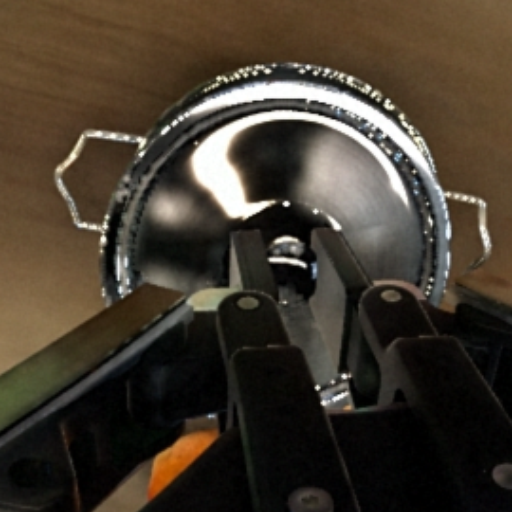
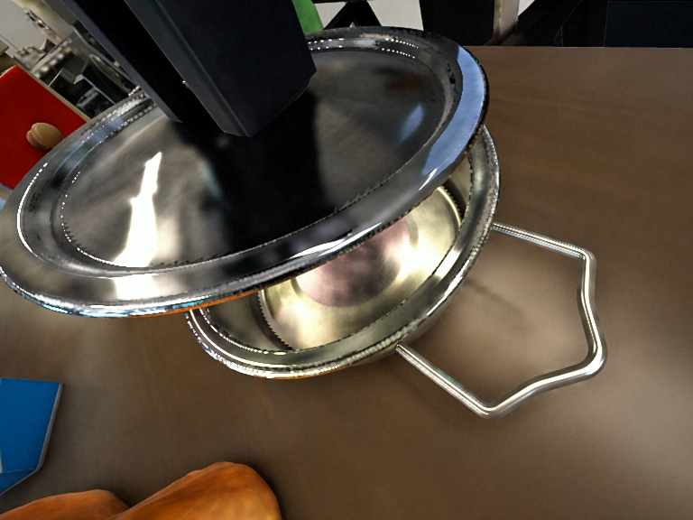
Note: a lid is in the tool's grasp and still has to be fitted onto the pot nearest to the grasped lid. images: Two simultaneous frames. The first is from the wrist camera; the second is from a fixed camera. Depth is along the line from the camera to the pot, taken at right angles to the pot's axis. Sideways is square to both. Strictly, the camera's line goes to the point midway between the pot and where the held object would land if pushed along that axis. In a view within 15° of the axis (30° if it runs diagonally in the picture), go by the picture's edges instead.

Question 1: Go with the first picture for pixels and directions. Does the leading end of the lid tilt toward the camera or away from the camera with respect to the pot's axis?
away

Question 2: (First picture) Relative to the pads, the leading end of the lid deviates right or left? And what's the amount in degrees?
0°

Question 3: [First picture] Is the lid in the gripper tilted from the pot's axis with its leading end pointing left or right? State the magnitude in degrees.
8° left

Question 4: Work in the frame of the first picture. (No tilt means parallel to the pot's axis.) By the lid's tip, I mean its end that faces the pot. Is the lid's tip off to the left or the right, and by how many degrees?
The left, 8°

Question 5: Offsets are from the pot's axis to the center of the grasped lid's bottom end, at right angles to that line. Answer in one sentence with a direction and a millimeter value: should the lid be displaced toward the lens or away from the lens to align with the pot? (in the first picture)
It should be displaced 0.6 mm away from the lens.
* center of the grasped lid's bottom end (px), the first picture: [280, 262]
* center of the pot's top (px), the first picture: [282, 225]
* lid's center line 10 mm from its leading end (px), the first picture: [286, 272]
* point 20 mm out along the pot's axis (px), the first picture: [285, 255]
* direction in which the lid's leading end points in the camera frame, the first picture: [0.05, -0.13, 0.99]
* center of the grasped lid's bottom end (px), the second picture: [249, 122]
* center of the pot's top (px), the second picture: [307, 196]
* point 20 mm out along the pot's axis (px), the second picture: [264, 141]
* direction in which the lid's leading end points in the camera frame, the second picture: [0.18, 0.60, 0.78]
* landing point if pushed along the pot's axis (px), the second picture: [305, 194]
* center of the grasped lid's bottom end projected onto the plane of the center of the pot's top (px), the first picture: [278, 223]

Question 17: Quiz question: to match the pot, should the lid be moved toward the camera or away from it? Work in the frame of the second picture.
Toward it

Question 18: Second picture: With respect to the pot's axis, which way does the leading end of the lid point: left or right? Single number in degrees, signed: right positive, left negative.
-14

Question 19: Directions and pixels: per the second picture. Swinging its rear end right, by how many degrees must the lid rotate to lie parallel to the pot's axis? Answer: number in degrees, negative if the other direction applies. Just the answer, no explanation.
-14
